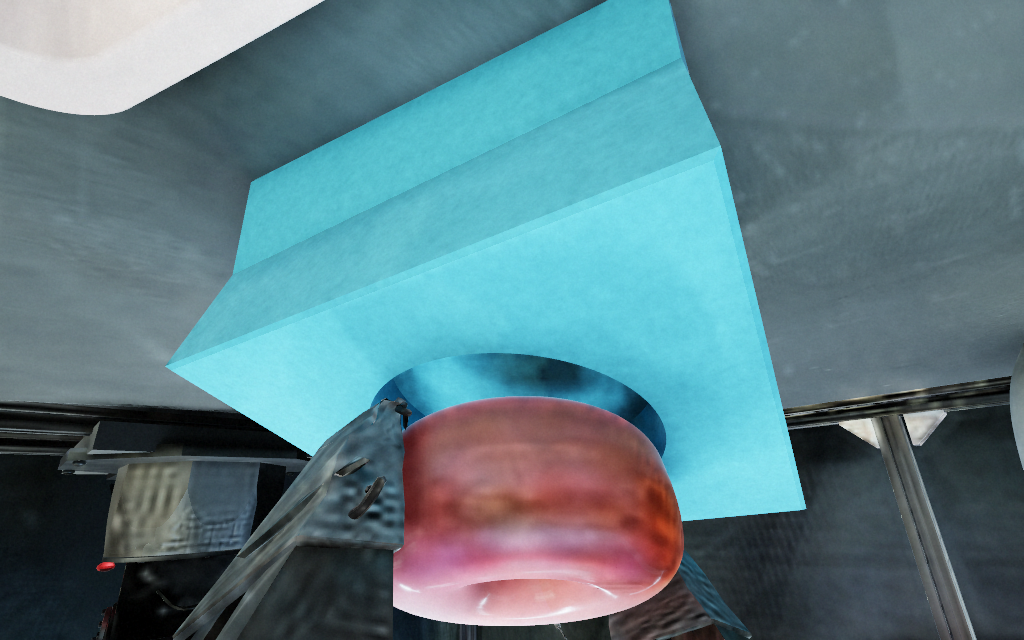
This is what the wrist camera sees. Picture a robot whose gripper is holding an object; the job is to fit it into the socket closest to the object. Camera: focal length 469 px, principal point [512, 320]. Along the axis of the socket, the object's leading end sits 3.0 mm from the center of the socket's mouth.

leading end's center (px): [517, 458]
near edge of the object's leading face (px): [524, 388]
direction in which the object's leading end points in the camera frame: [-0.02, -0.74, 0.68]
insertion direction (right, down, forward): [0.09, -0.73, 0.68]
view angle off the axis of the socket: 62 deg
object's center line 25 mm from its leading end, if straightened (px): [505, 591]
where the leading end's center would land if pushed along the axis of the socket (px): [518, 445]
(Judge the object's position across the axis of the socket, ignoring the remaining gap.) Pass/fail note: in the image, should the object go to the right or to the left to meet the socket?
To the left
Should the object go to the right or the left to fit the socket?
It should go to the left.
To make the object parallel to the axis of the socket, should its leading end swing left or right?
right
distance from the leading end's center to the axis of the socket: 1 mm
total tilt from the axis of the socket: 6 deg
